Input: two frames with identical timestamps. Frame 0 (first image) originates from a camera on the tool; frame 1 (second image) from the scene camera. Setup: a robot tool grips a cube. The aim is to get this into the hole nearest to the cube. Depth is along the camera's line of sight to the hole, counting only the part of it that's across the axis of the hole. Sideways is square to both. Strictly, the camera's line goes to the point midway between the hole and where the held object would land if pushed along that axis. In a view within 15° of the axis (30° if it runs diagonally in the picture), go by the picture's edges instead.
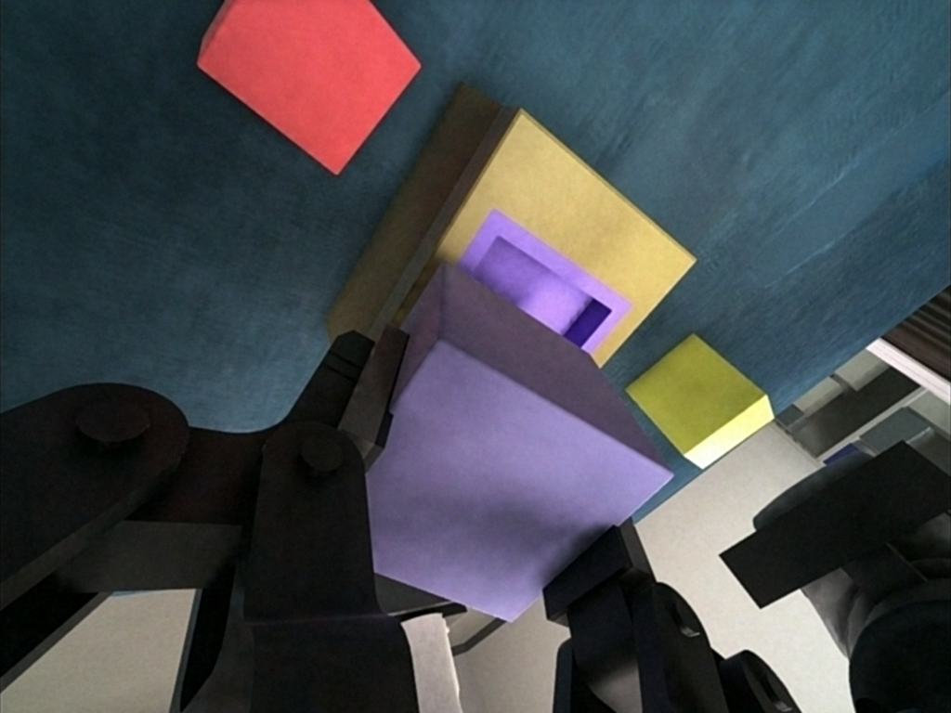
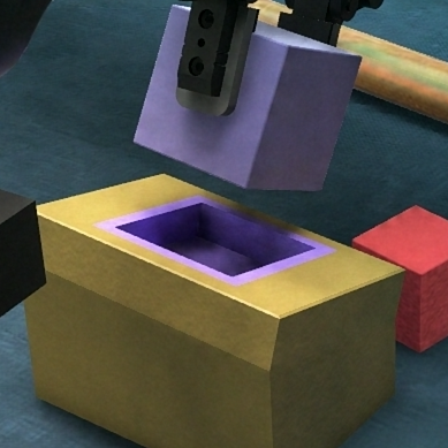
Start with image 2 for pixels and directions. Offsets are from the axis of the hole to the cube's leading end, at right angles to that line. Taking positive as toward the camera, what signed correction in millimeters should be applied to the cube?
+18.6 mm

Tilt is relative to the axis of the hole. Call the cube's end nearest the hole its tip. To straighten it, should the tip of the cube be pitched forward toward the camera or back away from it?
The tip should be pitched back away from the camera.

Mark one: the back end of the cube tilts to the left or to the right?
right

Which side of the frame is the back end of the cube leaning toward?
Right
